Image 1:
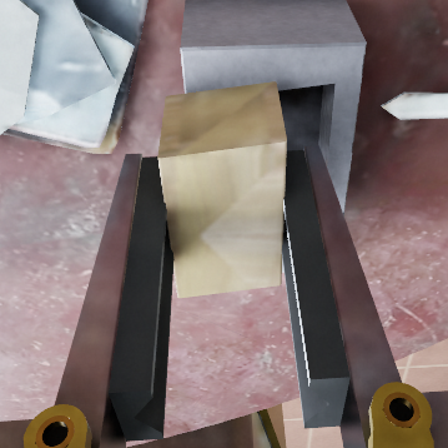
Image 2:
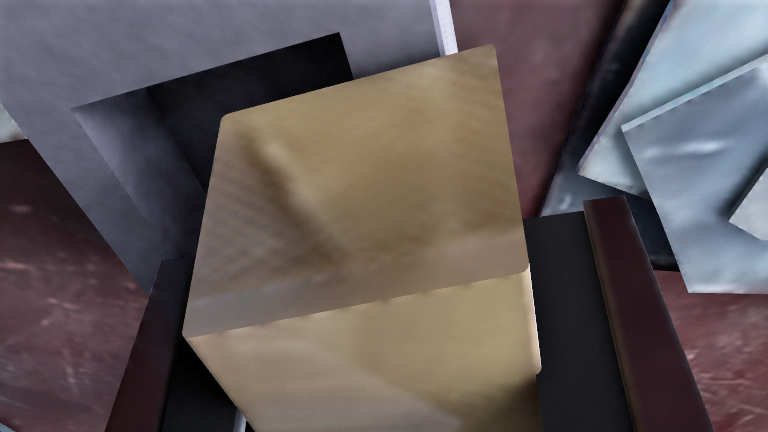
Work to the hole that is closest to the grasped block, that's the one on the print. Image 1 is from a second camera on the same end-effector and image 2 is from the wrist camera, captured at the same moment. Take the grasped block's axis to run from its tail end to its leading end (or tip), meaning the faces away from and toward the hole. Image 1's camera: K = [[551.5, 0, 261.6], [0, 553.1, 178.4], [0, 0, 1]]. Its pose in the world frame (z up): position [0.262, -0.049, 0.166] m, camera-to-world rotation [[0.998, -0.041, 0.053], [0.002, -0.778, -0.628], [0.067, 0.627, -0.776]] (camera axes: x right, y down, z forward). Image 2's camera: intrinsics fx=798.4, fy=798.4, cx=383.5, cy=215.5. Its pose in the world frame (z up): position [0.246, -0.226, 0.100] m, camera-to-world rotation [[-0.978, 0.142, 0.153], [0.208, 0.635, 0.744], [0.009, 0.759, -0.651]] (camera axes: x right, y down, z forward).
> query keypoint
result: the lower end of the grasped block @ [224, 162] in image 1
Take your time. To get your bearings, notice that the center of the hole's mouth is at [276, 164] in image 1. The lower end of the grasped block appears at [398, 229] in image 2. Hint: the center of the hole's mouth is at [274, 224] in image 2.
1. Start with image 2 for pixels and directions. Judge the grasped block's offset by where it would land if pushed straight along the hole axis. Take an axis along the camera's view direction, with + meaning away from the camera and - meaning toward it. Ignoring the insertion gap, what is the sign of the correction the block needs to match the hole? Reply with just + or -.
+
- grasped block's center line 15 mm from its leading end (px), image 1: [225, 195]
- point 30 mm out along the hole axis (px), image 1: [286, 234]
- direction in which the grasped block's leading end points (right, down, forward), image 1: [-0.07, -0.63, 0.78]
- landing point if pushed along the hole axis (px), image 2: [398, 220]
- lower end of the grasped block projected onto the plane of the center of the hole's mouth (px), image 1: [224, 159]

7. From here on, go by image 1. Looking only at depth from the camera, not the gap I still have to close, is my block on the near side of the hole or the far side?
It's on the near side.
